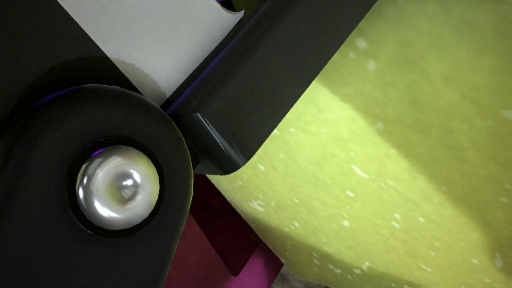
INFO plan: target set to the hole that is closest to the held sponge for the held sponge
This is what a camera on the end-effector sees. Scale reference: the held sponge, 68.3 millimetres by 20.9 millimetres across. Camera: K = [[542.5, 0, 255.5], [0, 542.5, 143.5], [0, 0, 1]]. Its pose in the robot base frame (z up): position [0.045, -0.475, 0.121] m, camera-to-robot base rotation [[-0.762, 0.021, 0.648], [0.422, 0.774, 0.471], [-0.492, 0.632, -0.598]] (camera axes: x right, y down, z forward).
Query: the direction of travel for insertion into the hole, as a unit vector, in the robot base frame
[1.00, 0.00, 0.00]

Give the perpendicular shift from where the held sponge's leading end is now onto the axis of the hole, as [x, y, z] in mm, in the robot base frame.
[0.0, -5.3, 3.8]

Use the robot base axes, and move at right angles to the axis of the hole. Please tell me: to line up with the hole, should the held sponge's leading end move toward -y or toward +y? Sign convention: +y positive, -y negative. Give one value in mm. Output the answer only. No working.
-5.3

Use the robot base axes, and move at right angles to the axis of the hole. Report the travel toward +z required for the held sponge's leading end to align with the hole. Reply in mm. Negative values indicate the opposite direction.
+3.8

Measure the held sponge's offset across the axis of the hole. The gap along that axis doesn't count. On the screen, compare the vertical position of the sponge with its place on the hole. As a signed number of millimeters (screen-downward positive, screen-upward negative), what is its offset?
+1.8 mm

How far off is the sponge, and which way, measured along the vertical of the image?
1.8 mm toward the bottom

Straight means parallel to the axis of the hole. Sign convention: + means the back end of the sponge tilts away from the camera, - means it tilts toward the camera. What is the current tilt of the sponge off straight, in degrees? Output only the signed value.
-14

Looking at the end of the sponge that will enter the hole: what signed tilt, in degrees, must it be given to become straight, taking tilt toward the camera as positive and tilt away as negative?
14°

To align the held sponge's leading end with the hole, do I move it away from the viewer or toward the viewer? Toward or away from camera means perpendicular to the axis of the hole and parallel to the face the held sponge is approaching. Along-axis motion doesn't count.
Toward

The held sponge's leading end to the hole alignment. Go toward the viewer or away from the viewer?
Toward

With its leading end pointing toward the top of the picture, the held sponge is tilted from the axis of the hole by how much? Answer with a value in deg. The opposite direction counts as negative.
-1

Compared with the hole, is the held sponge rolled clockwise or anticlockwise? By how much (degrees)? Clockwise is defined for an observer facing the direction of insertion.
Anticlockwise, 4°

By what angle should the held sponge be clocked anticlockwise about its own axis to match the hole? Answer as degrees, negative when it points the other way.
-4

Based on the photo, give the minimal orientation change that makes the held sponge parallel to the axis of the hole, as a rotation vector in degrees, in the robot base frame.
[0, -11, -9]

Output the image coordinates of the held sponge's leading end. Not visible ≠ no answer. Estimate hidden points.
(235, 147)

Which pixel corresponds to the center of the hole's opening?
(191, 140)

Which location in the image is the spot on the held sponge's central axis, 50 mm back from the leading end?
(425, 140)

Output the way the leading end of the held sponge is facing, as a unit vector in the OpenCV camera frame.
[-0.58, 0.02, 0.81]

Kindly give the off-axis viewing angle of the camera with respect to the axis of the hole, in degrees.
43°

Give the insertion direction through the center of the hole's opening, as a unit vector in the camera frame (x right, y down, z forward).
[-0.76, 0.02, 0.65]

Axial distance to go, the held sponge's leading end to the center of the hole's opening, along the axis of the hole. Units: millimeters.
7.3 mm

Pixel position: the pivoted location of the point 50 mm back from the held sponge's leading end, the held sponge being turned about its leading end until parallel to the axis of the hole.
(465, 141)

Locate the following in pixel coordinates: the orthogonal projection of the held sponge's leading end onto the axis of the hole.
(215, 139)

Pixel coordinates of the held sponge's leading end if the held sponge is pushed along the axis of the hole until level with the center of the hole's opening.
(211, 147)

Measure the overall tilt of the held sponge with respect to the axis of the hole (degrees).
14°

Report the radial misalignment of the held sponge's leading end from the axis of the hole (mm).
6.5 mm
